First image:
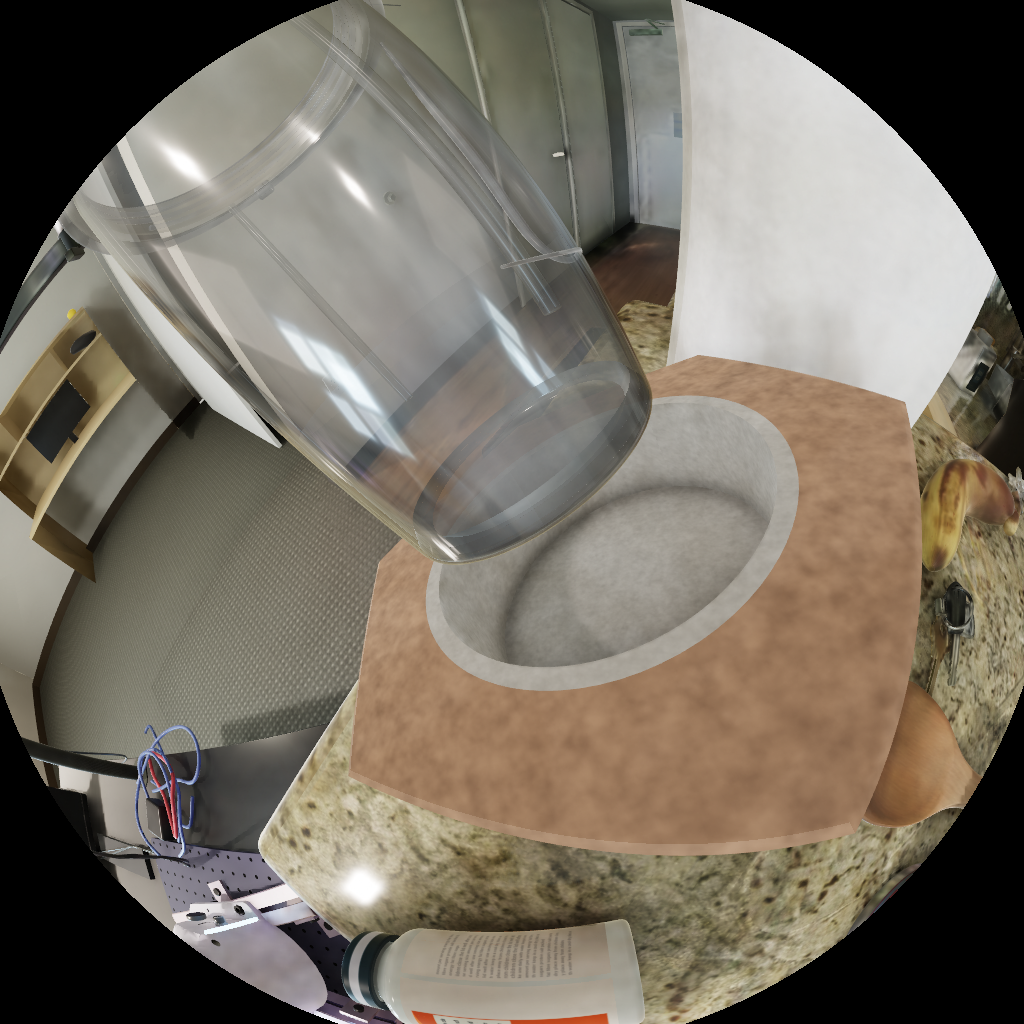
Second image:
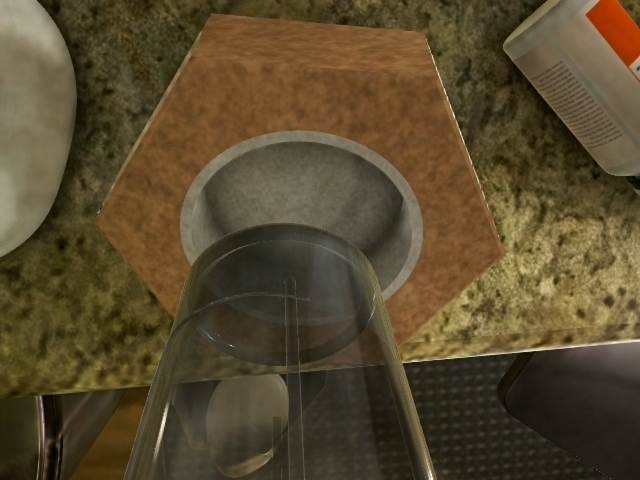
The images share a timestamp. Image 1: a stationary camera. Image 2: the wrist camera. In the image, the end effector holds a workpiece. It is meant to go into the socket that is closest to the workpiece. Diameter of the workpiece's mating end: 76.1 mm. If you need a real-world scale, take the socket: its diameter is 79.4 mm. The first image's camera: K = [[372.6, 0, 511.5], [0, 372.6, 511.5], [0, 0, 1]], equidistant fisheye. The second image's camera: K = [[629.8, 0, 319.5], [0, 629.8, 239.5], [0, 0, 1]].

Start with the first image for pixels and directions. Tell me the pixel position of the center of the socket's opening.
[588, 498]
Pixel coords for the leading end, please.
[529, 460]
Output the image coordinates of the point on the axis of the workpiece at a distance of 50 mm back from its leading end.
[403, 304]
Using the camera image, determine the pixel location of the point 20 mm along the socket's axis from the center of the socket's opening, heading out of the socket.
[544, 422]
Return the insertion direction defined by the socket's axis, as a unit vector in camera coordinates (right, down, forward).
[0.51, 0.73, 0.46]
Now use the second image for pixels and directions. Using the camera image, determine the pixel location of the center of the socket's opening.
[301, 239]
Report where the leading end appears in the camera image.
[282, 293]
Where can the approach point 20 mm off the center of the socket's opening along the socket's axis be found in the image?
[299, 275]
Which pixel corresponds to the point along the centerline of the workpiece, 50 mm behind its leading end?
[283, 407]
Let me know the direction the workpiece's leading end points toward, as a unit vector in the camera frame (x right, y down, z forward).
[-0.05, -0.65, 0.76]
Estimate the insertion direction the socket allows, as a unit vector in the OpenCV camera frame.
[0.01, -0.61, 0.80]
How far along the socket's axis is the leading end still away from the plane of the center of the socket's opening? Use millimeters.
6.5 mm
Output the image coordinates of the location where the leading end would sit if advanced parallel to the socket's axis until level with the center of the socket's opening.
[283, 281]
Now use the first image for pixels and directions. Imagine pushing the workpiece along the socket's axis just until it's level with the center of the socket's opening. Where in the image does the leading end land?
[541, 479]
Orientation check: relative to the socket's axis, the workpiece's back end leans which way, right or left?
Left
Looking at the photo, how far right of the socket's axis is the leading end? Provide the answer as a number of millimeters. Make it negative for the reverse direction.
-7.2
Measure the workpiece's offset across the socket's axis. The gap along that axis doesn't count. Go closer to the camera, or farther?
Closer.
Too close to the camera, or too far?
Too far.
